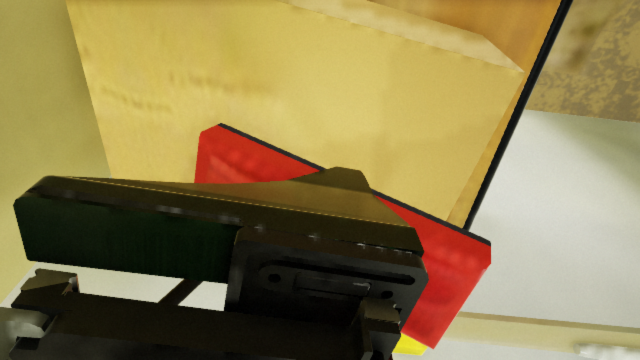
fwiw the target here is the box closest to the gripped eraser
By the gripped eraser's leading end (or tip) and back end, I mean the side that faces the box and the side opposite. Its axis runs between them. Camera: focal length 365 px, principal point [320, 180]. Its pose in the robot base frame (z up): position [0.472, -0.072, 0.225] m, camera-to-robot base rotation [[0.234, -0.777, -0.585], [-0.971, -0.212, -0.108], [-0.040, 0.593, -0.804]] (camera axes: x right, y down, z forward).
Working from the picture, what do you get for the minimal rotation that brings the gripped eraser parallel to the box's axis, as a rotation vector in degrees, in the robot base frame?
[22, -5, 0]
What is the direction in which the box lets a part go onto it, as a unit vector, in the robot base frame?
[0.00, 0.00, -1.00]
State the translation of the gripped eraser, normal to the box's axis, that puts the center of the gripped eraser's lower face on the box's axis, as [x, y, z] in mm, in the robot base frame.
[5.9, 31.9, 0.0]
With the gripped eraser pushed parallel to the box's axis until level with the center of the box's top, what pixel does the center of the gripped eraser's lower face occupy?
[332, 172]
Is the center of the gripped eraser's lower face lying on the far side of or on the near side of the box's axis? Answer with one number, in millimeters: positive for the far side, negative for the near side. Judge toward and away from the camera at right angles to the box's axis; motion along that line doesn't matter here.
10
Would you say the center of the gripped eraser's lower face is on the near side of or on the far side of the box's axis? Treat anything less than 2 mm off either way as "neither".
Far side
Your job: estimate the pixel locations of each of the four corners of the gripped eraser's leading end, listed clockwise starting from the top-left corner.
[225, 122], [489, 238], [438, 315], [214, 203]
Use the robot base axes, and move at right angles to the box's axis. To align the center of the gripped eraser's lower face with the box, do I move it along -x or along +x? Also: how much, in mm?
6 mm +x
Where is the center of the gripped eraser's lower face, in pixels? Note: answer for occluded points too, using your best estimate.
[331, 218]
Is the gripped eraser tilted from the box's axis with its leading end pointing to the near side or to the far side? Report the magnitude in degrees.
8° to the far side
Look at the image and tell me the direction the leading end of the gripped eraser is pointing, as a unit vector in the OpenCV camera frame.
[0.38, -0.40, 0.83]
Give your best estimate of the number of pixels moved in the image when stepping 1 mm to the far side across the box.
1.4
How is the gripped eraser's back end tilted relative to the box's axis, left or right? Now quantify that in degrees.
21° left
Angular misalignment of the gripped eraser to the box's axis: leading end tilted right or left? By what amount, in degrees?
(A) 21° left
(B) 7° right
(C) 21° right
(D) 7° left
C
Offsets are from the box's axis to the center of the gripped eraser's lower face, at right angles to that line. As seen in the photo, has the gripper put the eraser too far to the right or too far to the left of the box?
It has put it too far to the right.
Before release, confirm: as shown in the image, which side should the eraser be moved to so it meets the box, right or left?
Left
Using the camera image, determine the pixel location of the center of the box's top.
[283, 153]
